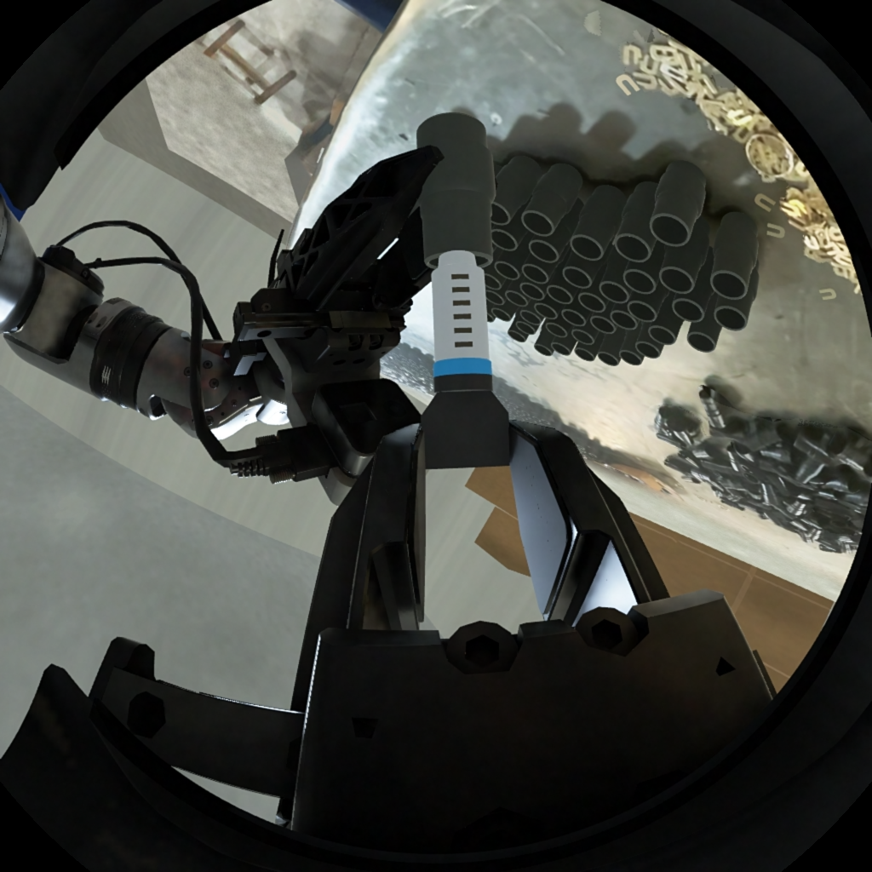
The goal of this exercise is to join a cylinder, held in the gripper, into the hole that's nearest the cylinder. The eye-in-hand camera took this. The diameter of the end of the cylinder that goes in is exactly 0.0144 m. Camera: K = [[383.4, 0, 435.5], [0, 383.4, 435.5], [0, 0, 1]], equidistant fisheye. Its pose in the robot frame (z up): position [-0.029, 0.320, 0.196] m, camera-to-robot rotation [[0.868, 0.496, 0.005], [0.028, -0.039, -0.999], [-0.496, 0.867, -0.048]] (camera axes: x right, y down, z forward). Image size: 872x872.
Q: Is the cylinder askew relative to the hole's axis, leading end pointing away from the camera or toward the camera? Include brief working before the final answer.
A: If it were straight, the cylinder would be seen about 74° from end-on
It's seen about 67° from end-on
Its back end leans 74 - 67 = 7° toward the camera, so its leading end points away from the camera
Final answer: away
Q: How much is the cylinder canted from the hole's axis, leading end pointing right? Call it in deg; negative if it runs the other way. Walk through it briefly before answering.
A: Leading end at (456, 257)
50 mm back along its center line: (465, 436)
If it were straight, that would be at (464, 434)
The difference has a component of 1.3 px right
At about 3.66 px/mm, that's 1.3 / 3.66 = 0.4 mm
Its back end leans asin(0.4 / 50) = 0° that way
Final answer: 0
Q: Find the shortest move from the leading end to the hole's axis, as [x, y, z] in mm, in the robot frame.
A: [0.2, -10.3, -2.8]
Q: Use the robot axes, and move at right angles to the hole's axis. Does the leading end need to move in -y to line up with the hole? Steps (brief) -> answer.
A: Move right ≈ 0.5 mm, along [0.85, 0.10, -0.52]
Move away from the camera ≈ 10.7 mm, along [-0.02, -0.97, -0.24]
y: 0.5 × 0.1 + 10.7 × -0.97 = -10.3 mm
Final answer: yes
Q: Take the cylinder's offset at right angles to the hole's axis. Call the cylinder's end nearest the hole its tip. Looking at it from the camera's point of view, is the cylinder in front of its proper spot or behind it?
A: front
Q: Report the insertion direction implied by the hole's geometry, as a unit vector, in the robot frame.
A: [-0.53, 0.21, -0.82]
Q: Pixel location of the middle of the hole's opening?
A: (458, 262)
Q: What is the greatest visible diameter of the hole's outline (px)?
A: 60
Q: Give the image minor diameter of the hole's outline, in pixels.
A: 16
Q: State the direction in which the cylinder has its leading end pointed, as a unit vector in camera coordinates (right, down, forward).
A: [-0.04, -1.00, -0.05]
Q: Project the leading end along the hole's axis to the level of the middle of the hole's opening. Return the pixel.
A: (456, 253)
